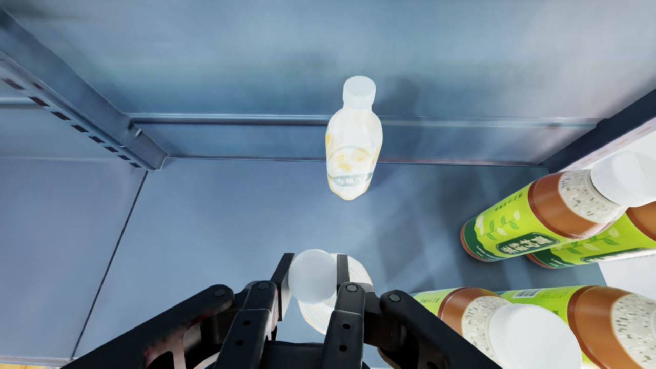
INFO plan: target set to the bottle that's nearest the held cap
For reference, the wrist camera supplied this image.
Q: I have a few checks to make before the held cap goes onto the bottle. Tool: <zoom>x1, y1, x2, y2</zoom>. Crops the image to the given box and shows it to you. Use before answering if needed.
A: <zoom>250, 220, 380, 350</zoom>
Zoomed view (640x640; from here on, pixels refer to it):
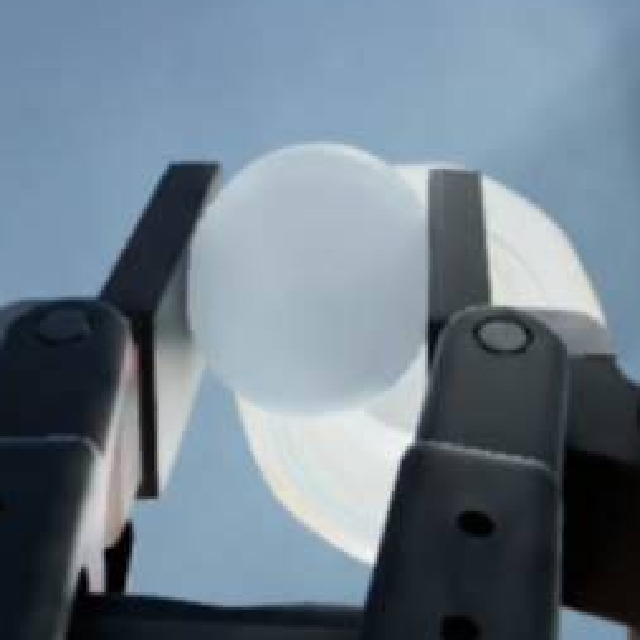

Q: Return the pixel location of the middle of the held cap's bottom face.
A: [319, 265]

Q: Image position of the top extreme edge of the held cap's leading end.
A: [320, 142]

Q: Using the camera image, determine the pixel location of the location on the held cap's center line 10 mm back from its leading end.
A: [313, 277]

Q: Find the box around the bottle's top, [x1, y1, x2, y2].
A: [325, 231, 518, 440]

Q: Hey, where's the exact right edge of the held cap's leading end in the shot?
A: [439, 264]

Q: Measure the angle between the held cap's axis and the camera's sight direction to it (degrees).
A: 9°

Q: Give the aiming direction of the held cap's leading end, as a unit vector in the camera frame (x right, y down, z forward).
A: [0.02, 0.21, 0.98]

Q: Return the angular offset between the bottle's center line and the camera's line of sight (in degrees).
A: 2°

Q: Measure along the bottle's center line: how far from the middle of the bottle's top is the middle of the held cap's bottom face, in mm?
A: Unclear from nearly end-on: probably 0 to 14 mm. A look from the side would help.

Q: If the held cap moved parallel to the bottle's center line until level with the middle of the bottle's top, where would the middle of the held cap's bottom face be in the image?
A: [323, 269]

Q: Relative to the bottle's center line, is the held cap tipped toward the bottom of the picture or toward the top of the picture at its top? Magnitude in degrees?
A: Down, 13°

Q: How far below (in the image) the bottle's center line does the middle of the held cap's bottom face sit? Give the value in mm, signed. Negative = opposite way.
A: -7.8

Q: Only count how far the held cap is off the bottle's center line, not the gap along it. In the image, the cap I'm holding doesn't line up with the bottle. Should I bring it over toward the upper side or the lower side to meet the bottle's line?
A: lower
